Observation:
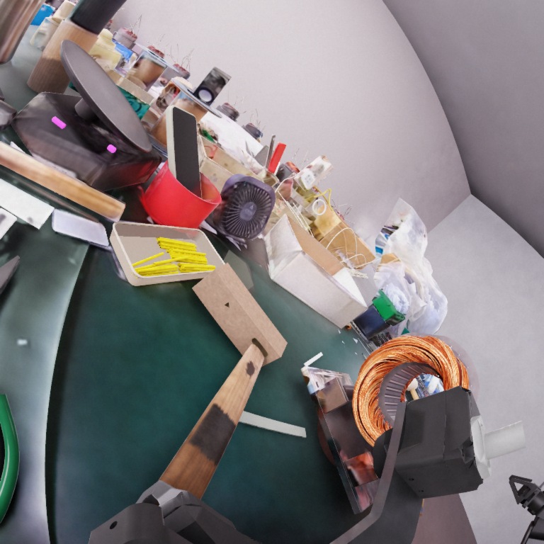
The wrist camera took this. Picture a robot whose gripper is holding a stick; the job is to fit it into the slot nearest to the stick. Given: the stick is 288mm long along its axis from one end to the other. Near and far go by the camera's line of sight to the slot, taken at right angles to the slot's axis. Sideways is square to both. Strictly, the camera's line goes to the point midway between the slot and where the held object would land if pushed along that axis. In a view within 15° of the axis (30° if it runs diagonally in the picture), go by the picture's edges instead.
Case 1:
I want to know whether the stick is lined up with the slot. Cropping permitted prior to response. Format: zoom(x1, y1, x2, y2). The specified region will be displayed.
zoom(210, 320, 310, 420)
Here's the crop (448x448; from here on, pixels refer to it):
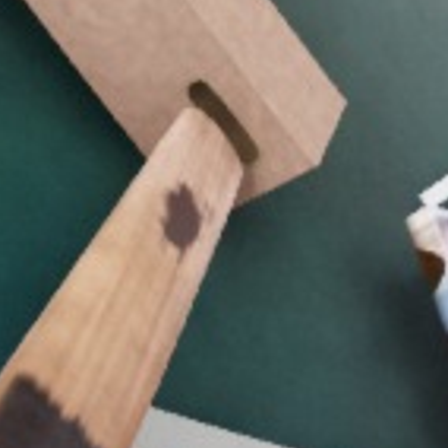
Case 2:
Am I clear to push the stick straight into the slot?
No. Tilt the stick's rear end 2° left and 3° away from the camera, pivoting on its leading end. Then slide it straight in.
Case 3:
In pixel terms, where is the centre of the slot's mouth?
(223, 123)
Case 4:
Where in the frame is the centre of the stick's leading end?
(219, 132)
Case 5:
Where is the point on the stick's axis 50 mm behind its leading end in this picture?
(157, 246)
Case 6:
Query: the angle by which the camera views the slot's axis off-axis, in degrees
35°
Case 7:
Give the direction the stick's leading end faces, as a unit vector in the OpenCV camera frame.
[0.21, -0.22, 0.95]
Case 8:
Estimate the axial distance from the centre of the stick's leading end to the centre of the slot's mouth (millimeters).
3.6 mm
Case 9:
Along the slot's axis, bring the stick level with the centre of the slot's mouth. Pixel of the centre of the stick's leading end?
(223, 124)
